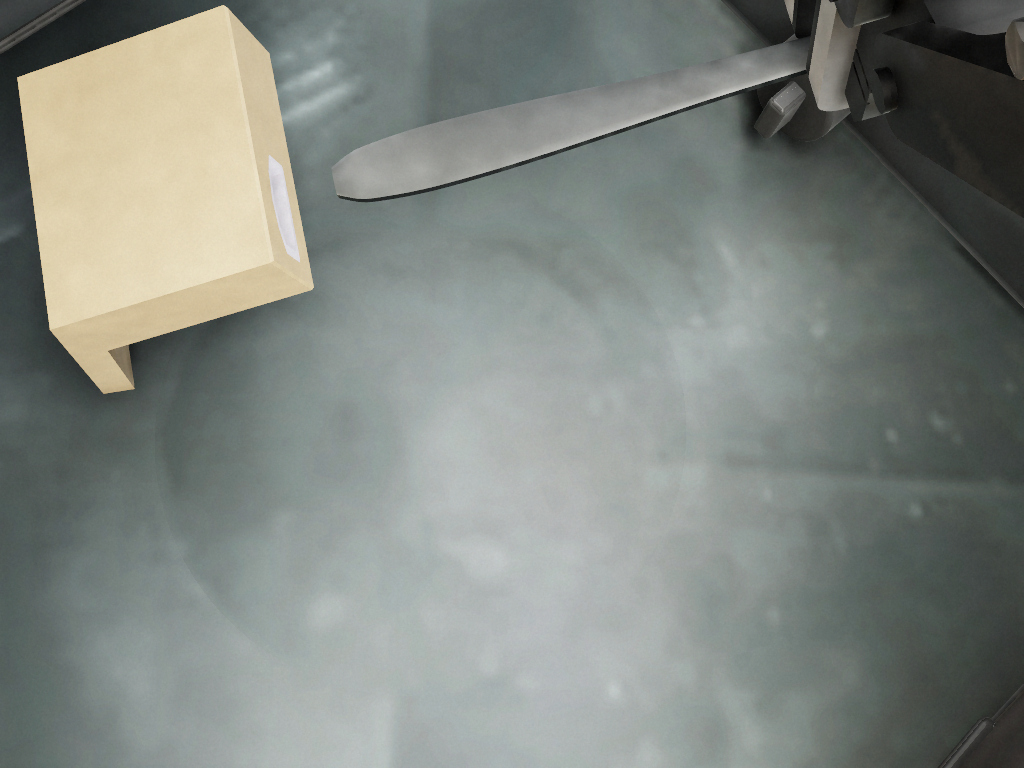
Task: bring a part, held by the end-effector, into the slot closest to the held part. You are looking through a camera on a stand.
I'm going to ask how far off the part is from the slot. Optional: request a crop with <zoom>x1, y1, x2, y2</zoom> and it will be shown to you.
<zoom>170, 0, 610, 440</zoom>
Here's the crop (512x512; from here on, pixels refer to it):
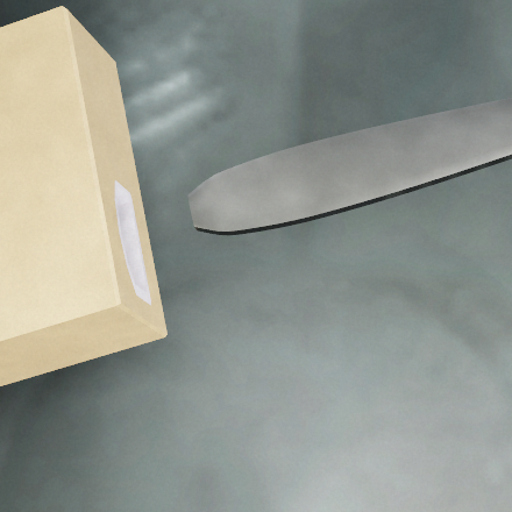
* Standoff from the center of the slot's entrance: 11 mm
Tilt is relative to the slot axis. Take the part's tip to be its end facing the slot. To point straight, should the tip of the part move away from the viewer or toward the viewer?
away
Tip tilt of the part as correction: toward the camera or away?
As correction, the tip should be tilted 4° away from the camera.
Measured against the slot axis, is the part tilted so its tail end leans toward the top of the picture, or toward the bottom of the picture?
Down
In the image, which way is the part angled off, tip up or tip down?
Tip up
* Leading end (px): [191, 212]
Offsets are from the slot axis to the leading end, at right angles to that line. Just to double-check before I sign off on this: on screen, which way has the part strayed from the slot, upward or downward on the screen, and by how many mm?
Upward, 1 mm
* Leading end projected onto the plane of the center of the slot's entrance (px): [118, 235]
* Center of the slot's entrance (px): [130, 240]
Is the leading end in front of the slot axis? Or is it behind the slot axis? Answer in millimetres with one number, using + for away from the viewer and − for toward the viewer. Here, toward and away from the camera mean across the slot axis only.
-4
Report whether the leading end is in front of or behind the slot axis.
In front
